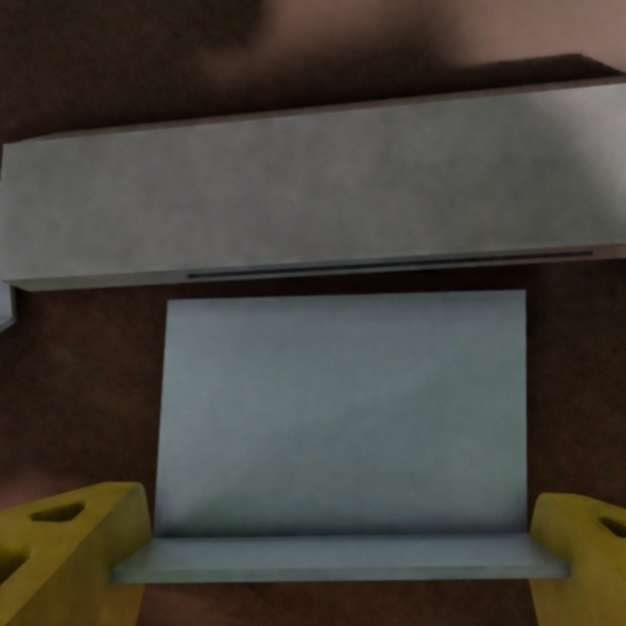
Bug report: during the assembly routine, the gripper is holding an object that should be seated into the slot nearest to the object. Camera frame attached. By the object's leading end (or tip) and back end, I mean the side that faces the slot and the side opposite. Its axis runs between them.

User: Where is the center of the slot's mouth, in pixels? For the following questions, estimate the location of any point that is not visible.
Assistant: (379, 265)

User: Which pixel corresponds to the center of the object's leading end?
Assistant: (344, 295)

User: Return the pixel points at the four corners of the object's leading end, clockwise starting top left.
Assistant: (167, 299), (525, 289), (522, 291), (169, 301)

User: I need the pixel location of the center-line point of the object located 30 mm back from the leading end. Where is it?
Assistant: (350, 491)

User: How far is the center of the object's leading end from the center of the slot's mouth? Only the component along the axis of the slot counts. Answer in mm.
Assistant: 1.8 mm

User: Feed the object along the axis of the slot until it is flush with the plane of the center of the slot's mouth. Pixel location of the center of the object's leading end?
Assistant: (344, 284)

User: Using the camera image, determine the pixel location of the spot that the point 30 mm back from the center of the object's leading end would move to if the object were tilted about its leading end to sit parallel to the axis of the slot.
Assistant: (348, 493)

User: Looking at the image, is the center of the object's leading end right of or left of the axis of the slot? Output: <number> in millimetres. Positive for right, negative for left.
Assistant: -5.3

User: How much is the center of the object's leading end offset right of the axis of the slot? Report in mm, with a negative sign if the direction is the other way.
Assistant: -5.3

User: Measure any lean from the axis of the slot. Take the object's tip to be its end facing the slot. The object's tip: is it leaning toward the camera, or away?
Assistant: toward

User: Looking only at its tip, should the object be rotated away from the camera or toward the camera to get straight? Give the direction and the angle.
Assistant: Away from the camera, 4°

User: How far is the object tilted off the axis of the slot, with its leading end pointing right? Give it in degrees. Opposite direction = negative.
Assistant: 0

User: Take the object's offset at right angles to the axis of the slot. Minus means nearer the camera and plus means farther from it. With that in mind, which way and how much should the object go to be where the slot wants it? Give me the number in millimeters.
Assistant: -10.8 mm

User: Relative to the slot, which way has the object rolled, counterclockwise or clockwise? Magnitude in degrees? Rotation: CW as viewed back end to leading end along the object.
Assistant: clockwise, 8 degrees
